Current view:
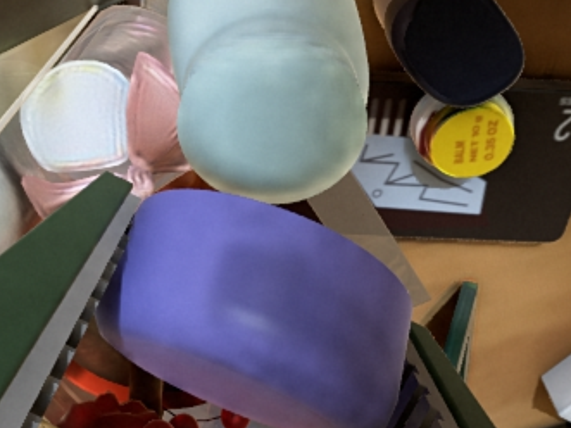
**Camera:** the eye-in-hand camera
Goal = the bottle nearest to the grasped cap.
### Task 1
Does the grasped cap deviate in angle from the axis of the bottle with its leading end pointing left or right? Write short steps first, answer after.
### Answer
Leading end at (268, 267)
10 mm back along its center line: (244, 335)
If it were straight, that would be at (268, 324)
The difference has a component of 24.9 px left
At about 7.42 px/mm, that's 24.9 / 7.42 = 3.4 mm
Its rear end leans asin(3.4 / 10) = 20° that way, so its leading end points right
Answer: Right
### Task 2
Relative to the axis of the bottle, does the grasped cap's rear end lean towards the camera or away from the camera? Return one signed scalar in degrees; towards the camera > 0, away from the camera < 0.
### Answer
-24
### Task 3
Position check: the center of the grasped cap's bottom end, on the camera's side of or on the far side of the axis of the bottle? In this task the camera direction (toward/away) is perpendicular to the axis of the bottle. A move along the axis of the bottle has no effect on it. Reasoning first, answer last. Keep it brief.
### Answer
Leading end at (268, 267), bottle at (272, 129)
Gap along the axis ≈ 32.6 mm
Pushed straight on, it lands at (267, 143)
Its miss has a component of 14.3 px away from the camera
Scale that way ≈ 4.22 px/mm
Offset = 14.3 / 4.22 = 3.4 mm
Answer: Far side
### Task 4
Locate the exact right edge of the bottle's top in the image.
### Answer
(368, 127)
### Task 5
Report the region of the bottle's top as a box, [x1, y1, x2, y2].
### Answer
[176, 41, 366, 204]
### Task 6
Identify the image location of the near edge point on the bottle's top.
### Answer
(270, 40)
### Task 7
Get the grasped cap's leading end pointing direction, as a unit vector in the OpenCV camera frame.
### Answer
[0.33, -0.73, 0.60]
